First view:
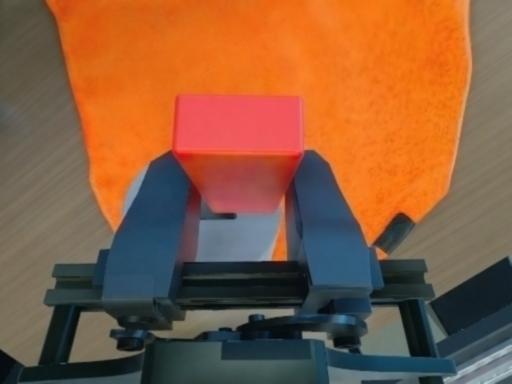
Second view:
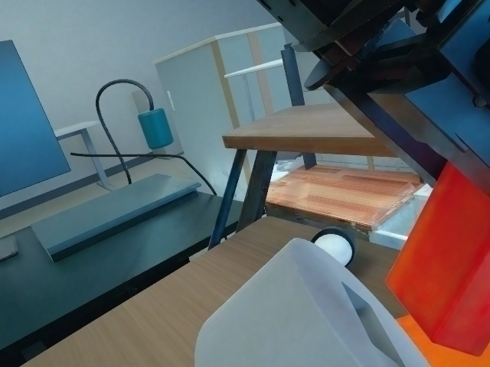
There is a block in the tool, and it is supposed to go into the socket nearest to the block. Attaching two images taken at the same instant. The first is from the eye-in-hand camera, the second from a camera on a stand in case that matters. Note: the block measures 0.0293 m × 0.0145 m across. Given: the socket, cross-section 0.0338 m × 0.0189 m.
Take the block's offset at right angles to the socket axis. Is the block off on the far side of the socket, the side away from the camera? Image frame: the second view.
No
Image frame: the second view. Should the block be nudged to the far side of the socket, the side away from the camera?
Yes
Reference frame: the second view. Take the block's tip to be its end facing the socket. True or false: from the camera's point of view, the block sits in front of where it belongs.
True
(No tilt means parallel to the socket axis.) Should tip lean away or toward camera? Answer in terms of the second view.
toward
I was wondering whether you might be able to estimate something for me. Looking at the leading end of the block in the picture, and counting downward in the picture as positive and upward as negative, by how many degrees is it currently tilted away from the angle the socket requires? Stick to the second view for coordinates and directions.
+18°
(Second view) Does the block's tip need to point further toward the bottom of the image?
No
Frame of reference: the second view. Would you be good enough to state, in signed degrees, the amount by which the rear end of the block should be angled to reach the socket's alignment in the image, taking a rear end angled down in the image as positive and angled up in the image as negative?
+18°
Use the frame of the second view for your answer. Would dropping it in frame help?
No
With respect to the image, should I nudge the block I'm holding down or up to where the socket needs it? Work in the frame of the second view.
up
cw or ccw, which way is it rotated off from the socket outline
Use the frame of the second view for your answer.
cw
